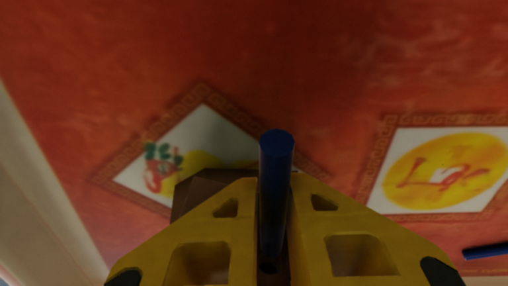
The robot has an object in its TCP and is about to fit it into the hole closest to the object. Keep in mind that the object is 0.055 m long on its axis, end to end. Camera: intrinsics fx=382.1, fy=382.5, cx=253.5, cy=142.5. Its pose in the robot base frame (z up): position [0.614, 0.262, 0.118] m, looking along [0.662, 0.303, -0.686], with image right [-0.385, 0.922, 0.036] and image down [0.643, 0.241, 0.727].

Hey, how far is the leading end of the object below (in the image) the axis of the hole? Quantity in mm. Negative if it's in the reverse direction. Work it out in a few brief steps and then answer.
Leading end at (271, 247), hole at (270, 261)
Gap along the axis ≈ 2.2 mm
Pushed straight in, it lands at (270, 249)
Its miss has a component of 11.6 px up in the image
Scale that way ≈ 3.26 px/mm
Offset = 11.6 / 3.26 = 3.6 mm
=> -3.6

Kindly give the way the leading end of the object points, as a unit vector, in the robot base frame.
[0.91, 0.40, -0.12]

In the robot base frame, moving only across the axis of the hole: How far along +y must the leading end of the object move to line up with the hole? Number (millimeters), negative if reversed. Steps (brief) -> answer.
Move right ≈ -0.3 mm, along [-0.36, 0.93, 0.03]
Move down in the image ≈ 3.6 mm, along [0.23, 0.06, 0.97]
y: -0.3 × 0.93 + 3.6 × 0.06 = -0.1 mm
=> -0.1

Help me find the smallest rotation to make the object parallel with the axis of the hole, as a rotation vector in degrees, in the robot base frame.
[-3, 6, -2]

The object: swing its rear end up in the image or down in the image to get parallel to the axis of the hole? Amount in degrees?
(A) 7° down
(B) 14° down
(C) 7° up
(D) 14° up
A

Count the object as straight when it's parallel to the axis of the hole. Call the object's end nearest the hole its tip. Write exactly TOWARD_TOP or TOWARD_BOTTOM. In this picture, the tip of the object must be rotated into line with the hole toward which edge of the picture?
TOWARD_TOP

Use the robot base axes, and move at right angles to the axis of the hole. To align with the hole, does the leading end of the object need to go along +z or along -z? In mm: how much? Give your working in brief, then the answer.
Move right ≈ -0.3 mm, along [-0.36, 0.93, 0.03]
Move down in the image ≈ 3.6 mm, along [0.23, 0.06, 0.97]
z: -0.3 × 0.03 + 3.6 × 0.97 = 3.5 mm
=> +z, 3.5 mm

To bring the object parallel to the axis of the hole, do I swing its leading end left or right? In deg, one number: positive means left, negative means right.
+3

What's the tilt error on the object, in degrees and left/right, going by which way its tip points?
3° right
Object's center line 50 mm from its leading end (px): (276, 155)
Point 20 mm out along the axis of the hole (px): (275, 243)
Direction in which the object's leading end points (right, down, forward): [0.02, 0.59, 0.80]
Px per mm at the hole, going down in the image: 3.3
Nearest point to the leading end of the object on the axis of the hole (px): (270, 259)
